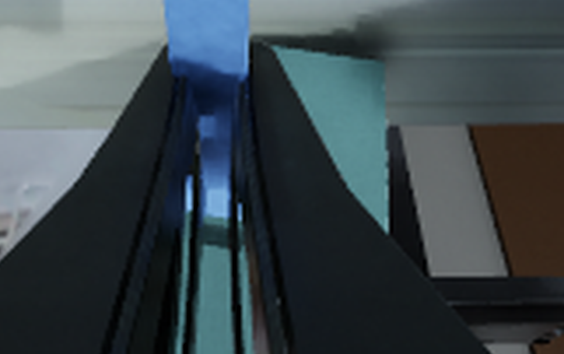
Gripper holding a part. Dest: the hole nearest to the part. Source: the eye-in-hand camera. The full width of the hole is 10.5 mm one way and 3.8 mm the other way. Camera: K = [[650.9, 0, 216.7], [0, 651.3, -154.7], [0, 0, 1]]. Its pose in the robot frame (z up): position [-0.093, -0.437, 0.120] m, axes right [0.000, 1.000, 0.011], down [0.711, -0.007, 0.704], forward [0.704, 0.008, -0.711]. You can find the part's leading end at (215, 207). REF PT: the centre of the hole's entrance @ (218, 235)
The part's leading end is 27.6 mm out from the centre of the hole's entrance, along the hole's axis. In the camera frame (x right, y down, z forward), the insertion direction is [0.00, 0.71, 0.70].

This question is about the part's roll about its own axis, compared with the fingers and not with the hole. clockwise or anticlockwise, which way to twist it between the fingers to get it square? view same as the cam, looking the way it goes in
anticlockwise

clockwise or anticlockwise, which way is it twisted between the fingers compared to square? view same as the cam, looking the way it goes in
clockwise

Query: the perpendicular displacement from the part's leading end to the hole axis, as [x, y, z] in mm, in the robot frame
[0.0, 0.5, -2.8]

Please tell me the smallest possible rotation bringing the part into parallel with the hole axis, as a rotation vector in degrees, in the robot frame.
[0, 7, -1]
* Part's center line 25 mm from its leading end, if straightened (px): (215, 150)

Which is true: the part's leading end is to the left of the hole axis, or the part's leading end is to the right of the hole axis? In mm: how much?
0 mm
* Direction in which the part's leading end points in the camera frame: [0.01, 0.79, 0.61]
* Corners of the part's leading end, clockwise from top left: (189, 193), (244, 202), (242, 221), (186, 211)

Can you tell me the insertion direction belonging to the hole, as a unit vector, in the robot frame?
[1.00, 0.00, 0.00]

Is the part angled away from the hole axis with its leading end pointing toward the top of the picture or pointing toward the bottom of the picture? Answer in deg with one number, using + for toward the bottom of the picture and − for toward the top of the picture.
7

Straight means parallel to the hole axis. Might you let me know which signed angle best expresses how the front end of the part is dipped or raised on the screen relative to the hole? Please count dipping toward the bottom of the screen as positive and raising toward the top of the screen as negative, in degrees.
+7°

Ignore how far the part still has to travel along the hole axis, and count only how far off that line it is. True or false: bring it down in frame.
False

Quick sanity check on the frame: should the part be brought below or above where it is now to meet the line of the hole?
Above
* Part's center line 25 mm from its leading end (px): (213, 128)
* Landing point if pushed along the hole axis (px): (215, 251)

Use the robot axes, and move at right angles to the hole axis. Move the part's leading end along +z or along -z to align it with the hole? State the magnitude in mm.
3 mm -z
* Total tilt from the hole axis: 7°
